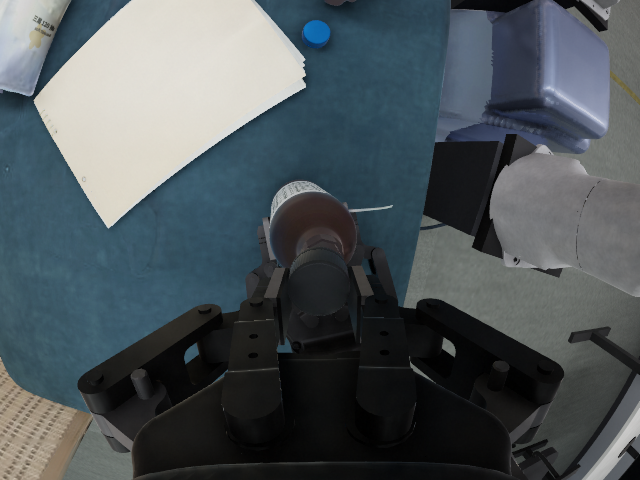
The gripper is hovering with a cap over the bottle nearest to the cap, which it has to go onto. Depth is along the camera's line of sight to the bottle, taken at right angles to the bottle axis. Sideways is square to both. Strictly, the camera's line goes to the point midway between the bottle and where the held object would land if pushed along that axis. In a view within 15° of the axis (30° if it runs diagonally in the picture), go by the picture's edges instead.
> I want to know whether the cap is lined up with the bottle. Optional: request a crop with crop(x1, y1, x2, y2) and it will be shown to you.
crop(250, 200, 380, 330)
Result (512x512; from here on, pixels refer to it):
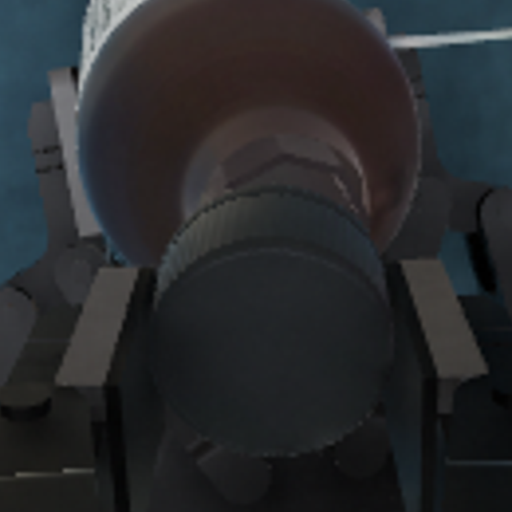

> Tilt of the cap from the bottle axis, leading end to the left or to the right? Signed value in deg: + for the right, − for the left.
+9

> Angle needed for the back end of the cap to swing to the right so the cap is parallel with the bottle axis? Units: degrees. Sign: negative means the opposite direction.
+9
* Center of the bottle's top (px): [292, 231]
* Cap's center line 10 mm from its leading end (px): [271, 323]
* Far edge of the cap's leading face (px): [314, 382]
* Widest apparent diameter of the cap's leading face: 227 px
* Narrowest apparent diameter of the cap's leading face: 206 px
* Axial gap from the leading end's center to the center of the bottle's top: 23 mm
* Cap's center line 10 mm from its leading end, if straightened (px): [283, 319]
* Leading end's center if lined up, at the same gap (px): [319, 286]
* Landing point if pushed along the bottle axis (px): [249, 233]
